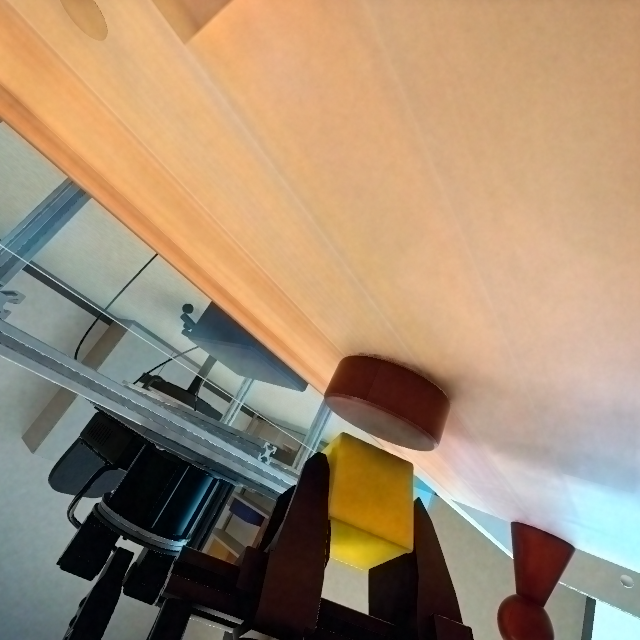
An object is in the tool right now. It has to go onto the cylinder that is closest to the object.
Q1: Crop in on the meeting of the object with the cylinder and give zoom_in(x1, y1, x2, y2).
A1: zoom_in(280, 350, 510, 580)
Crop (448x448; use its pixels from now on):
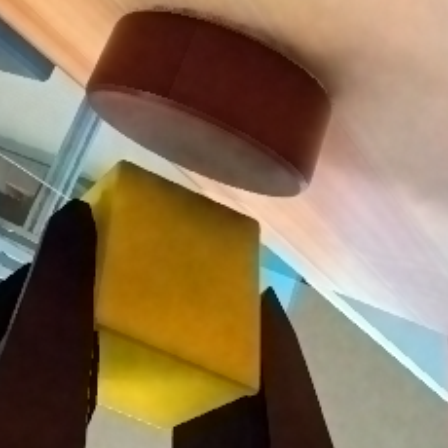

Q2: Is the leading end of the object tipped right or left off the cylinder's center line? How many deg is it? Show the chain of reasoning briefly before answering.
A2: Leading end at (154, 219)
20 mm back along its center line: (141, 325)
If it were straight, that would be at (112, 325)
The difference has a component of 26.8 px right
At about 5.85 px/mm, that's 26.8 / 5.85 = 4.6 mm
Its tail end leans asin(4.6 / 20) = 13° that way, so its leading end points left
So: Left, 13 degrees

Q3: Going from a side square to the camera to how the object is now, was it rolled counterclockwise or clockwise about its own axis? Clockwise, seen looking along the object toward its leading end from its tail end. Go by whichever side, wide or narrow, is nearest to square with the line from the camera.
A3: Clockwise

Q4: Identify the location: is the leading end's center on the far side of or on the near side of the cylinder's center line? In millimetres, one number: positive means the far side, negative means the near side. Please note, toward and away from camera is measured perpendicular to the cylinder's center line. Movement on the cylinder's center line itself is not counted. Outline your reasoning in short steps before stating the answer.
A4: Leading end at (154, 219), cylinder at (188, 147)
Gap along the axis ≈ 11.8 mm
Pushed straight on, it lands at (177, 162)
Its miss has a component of 18.9 px to the far side
Scale that way ≈ 1.11 px/mm
Offset = 18.9 / 1.11 = 17.0 mm
So: 17.0

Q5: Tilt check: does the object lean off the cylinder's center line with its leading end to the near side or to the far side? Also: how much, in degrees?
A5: Far side, 24 degrees

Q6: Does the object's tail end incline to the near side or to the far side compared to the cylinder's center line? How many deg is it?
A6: Near side, 24 degrees

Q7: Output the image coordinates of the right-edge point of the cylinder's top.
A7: (302, 198)

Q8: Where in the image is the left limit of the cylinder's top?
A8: (82, 99)

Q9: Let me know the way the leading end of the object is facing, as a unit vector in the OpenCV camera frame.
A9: [0.19, -0.63, 0.76]

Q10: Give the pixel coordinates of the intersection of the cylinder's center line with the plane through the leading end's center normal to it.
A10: (163, 210)
